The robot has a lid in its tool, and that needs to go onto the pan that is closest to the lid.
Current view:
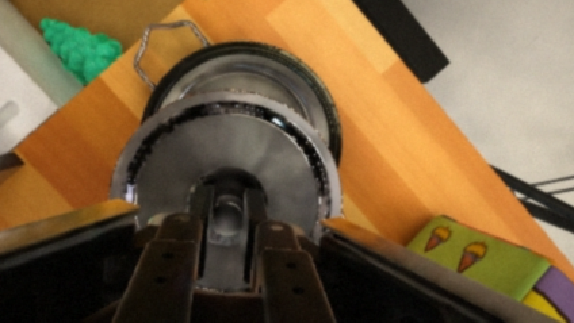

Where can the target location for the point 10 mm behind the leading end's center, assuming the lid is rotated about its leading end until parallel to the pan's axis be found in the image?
(227, 209)
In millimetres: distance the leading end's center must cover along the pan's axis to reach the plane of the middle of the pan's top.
Unclear when looking along the axis: about 16 to 36 mm. A look from the side would help.
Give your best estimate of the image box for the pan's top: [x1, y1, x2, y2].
[138, 40, 342, 243]
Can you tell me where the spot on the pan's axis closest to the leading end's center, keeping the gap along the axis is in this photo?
(244, 146)
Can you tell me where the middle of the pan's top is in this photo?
(242, 143)
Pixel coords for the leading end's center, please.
(227, 203)
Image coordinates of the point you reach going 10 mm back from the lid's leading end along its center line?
(227, 211)
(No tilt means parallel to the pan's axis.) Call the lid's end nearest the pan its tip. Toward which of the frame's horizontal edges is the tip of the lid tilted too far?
Toward the top edge
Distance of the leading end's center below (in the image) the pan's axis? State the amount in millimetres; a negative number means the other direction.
25.0
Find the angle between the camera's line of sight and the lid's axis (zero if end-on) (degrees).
19
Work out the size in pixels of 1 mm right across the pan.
2.0
